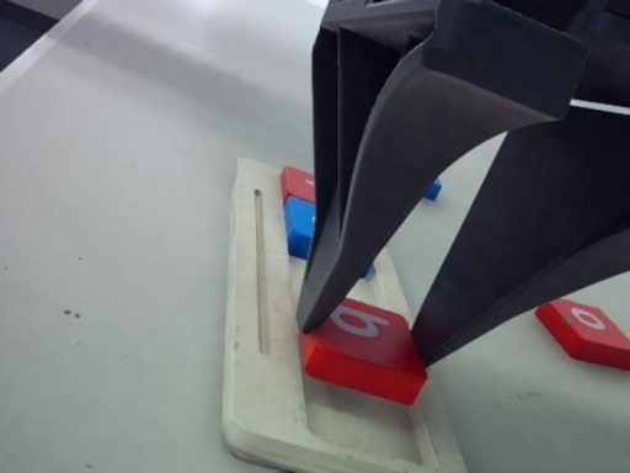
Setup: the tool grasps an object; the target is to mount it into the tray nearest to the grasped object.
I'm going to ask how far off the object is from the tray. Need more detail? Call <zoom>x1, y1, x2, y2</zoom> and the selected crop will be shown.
<zoom>170, 83, 560, 473</zoom>
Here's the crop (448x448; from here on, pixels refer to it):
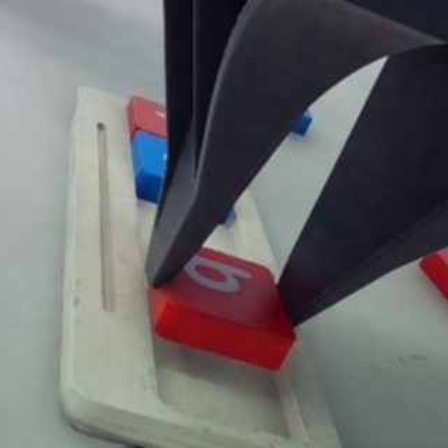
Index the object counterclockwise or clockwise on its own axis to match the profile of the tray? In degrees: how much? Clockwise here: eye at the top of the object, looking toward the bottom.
Clockwise, 1°
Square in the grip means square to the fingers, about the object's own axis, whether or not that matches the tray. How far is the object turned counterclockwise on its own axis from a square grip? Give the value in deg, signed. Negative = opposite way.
1
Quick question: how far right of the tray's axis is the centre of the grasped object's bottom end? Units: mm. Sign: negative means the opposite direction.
4.1
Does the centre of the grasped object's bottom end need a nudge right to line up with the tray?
No
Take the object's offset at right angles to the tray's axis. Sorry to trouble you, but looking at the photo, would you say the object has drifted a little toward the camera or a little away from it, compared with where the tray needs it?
toward
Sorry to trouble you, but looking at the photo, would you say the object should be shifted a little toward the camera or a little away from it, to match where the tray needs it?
away
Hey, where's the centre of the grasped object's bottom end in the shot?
(209, 314)
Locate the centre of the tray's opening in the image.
(205, 285)
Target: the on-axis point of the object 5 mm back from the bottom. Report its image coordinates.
(217, 298)
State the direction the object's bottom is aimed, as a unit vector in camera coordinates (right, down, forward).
[-0.39, 0.84, 0.37]
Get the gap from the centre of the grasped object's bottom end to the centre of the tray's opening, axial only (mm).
2.1 mm
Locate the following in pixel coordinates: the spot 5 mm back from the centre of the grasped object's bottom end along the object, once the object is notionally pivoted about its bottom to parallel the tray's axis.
(217, 298)
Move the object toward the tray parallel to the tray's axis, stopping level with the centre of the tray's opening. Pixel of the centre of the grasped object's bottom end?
(205, 321)
